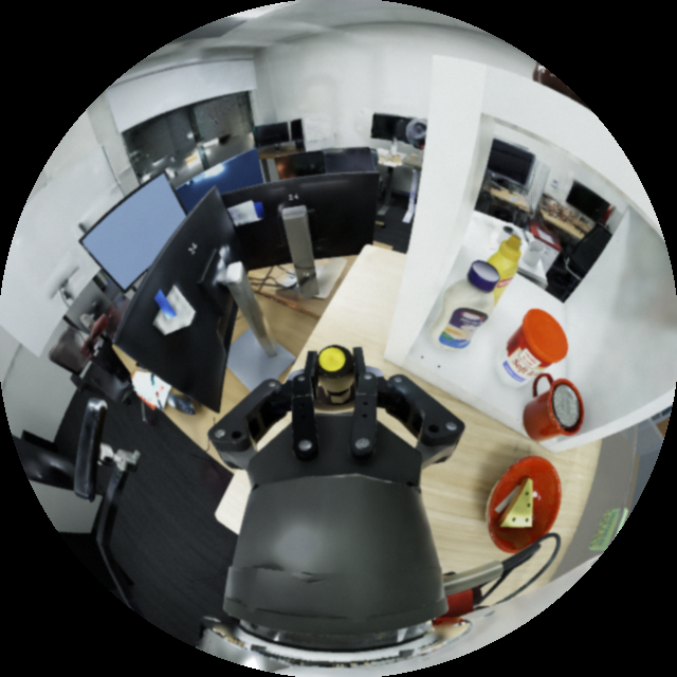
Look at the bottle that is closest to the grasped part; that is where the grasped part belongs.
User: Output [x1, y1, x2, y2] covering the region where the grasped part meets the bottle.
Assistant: [290, 340, 400, 450]
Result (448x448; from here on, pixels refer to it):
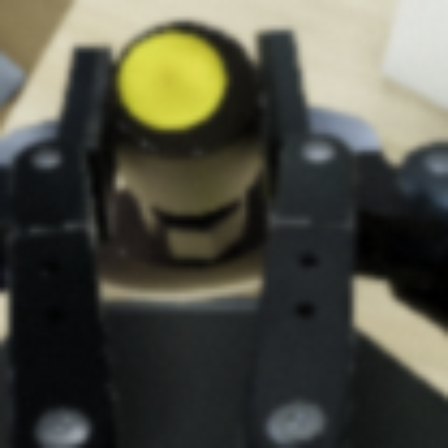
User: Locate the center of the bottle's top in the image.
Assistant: (192, 182)
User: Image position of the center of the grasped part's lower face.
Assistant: (188, 141)
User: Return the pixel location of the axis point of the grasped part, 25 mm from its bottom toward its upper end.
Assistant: (183, 88)
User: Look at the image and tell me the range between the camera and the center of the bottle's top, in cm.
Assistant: 22.9 cm
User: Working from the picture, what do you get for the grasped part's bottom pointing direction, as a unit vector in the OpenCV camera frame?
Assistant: [0.03, 0.52, 0.85]
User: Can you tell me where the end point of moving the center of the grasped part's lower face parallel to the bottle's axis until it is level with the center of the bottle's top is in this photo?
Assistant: (194, 195)
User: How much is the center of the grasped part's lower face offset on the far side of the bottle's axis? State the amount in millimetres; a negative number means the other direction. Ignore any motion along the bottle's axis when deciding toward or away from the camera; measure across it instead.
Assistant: -3
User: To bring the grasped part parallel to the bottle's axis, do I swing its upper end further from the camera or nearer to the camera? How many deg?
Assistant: further, 1°
